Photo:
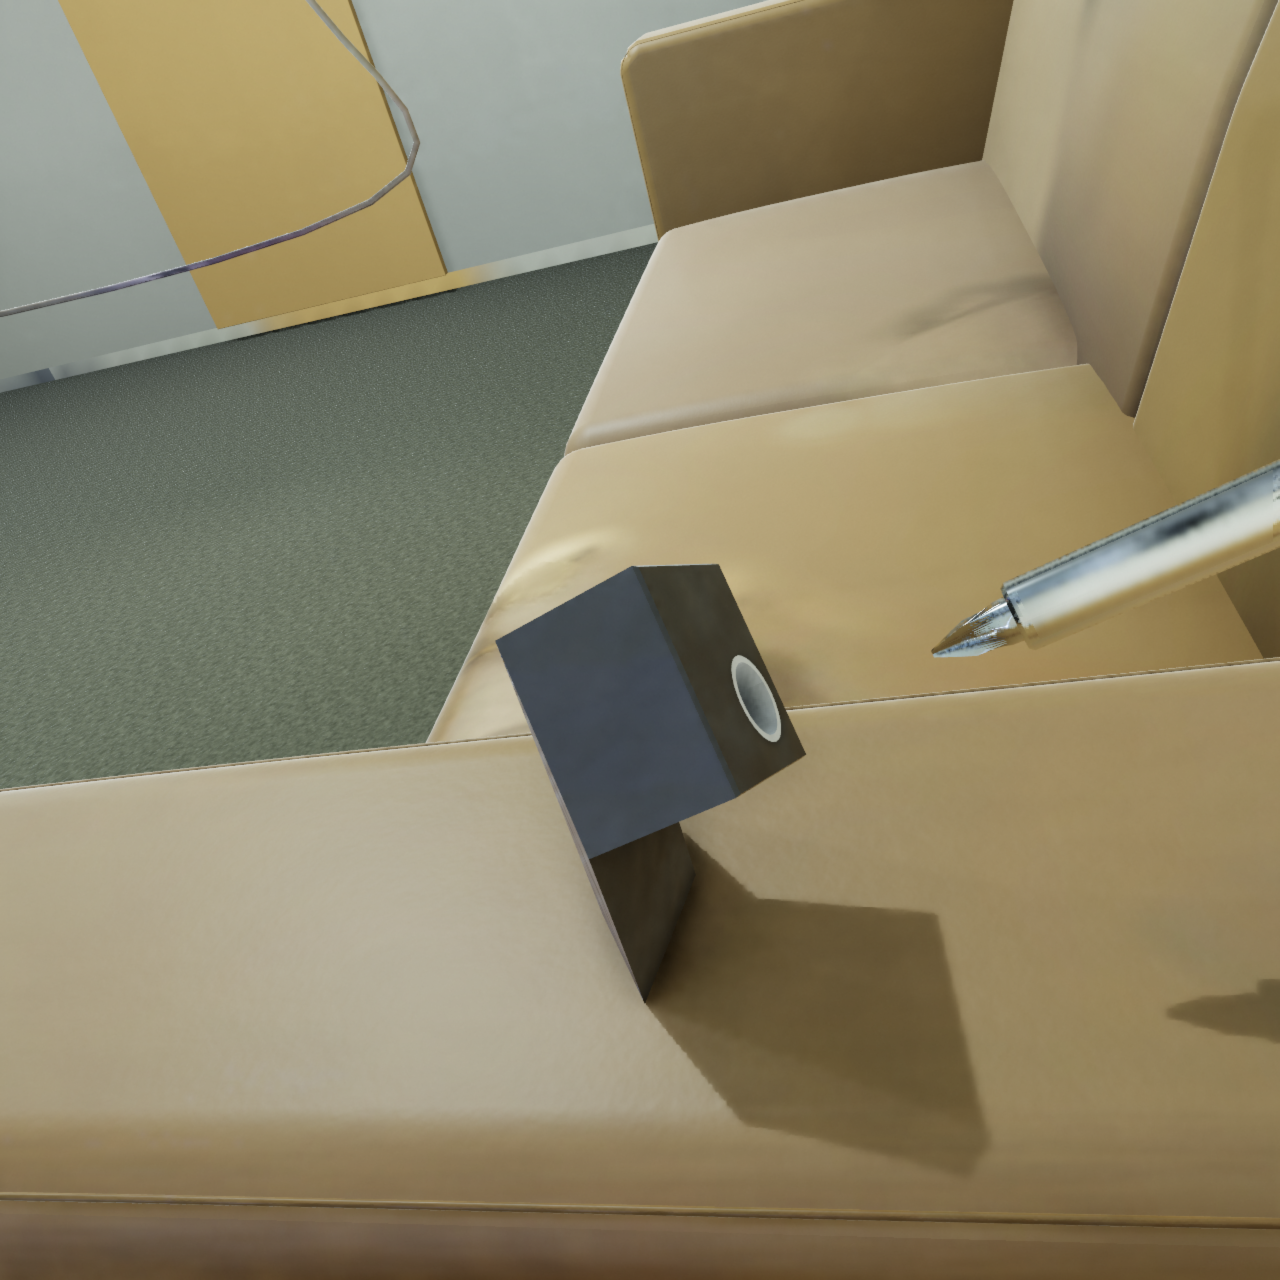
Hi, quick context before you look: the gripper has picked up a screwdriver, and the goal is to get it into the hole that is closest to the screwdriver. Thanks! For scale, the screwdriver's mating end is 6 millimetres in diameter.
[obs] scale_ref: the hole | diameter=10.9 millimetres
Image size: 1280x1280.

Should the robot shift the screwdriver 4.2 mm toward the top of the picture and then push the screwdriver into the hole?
No. Swing the screwdriver's tail end 5 degrees nearer to the camera, pivoting on its leading end. Then make that move, and push it straight in.
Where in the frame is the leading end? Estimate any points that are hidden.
[932, 653]
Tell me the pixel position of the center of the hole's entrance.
[756, 698]
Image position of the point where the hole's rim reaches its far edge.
[769, 693]
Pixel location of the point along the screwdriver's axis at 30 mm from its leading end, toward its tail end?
[1166, 552]
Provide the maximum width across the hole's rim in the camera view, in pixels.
79 px
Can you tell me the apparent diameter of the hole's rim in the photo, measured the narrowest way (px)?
27 px
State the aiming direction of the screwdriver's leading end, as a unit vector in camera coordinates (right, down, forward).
[-0.85, 0.41, 0.33]
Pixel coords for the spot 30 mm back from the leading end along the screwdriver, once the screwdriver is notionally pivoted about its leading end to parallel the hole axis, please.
[1167, 549]
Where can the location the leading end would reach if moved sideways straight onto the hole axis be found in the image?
[917, 624]
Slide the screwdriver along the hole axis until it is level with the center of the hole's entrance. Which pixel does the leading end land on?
[770, 725]
